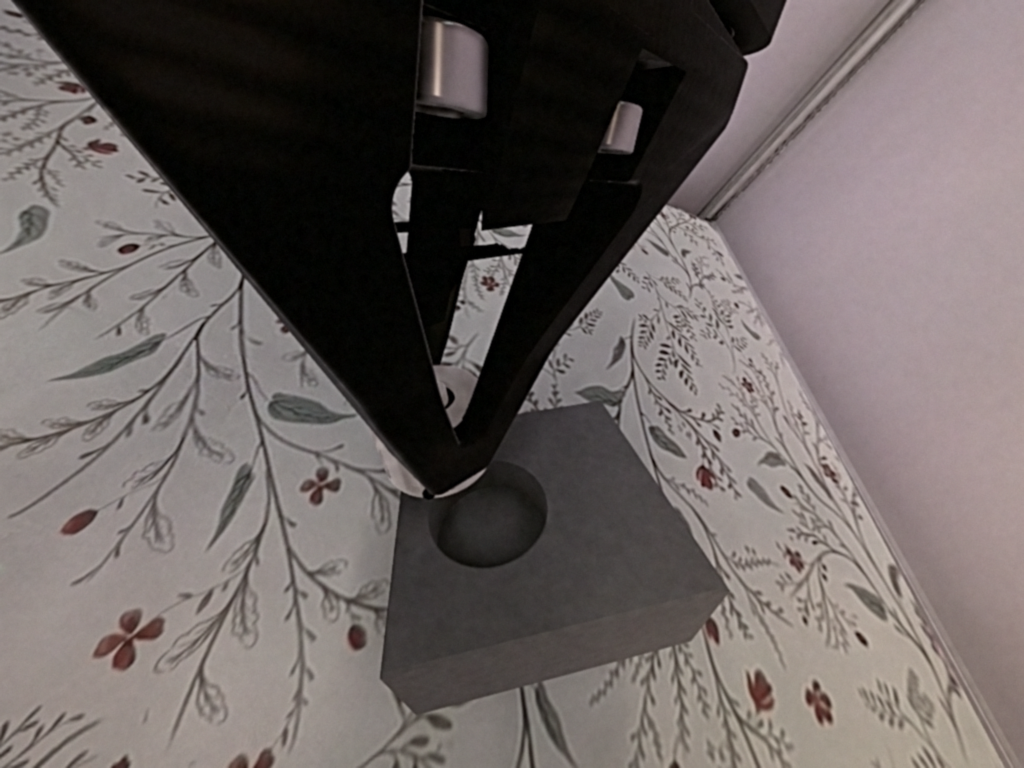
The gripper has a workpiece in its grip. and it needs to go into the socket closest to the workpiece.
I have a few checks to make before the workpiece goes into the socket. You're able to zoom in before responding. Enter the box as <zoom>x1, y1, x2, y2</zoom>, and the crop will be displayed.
<zoom>250, 300, 580, 630</zoom>
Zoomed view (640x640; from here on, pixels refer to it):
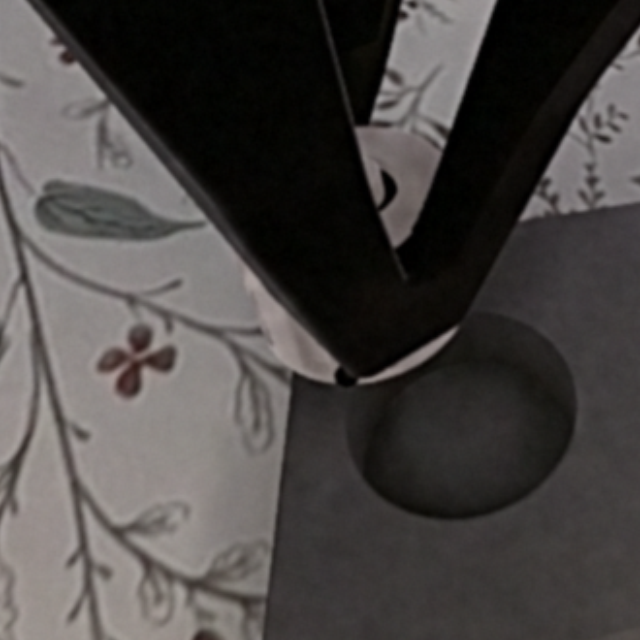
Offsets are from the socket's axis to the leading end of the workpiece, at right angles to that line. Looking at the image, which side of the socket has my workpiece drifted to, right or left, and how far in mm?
Left, 8.8 mm
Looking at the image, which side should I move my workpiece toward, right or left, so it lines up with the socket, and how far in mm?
Right, 8.8 mm
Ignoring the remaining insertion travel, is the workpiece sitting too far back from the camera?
Yes.
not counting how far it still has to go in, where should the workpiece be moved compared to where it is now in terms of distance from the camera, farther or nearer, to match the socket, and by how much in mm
nearer, 16.2 mm
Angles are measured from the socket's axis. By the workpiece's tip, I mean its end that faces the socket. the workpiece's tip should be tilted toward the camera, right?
yes
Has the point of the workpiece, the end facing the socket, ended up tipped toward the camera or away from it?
Away from it
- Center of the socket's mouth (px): [461, 400]
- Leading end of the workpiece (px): [369, 292]
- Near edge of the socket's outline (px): [492, 513]
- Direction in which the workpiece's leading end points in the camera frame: [0.03, 0.78, 0.62]
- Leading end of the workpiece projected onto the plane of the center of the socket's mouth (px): [376, 321]
